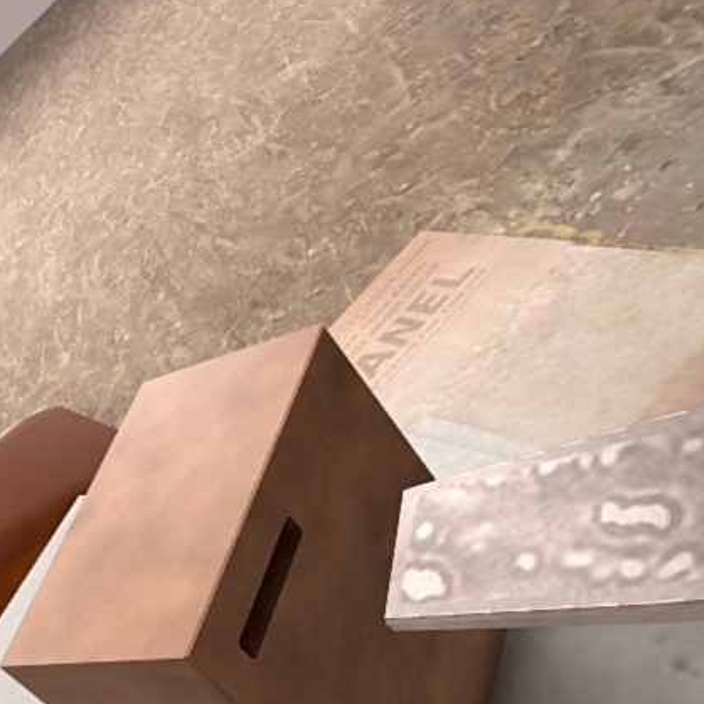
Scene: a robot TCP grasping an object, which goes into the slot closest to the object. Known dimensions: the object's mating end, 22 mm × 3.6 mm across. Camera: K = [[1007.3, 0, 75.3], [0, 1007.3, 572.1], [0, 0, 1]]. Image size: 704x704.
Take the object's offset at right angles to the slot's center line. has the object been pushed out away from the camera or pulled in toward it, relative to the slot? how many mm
pushed out away from the camera, 2 mm
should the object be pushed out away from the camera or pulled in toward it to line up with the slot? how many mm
pulled in toward the camera, 2 mm
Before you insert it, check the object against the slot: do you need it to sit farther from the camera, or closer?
Closer
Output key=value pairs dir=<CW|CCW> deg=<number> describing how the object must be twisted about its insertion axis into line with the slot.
dir=CW deg=10
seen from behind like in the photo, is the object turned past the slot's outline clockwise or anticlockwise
anticlockwise
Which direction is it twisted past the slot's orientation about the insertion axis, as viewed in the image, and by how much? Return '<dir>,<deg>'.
counterclockwise,10
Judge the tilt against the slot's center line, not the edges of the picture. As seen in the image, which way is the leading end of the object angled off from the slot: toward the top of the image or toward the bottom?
bottom
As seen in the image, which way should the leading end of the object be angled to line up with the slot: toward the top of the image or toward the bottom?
top
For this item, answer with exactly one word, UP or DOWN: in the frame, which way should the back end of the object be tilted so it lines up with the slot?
DOWN
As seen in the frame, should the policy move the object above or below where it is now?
Below
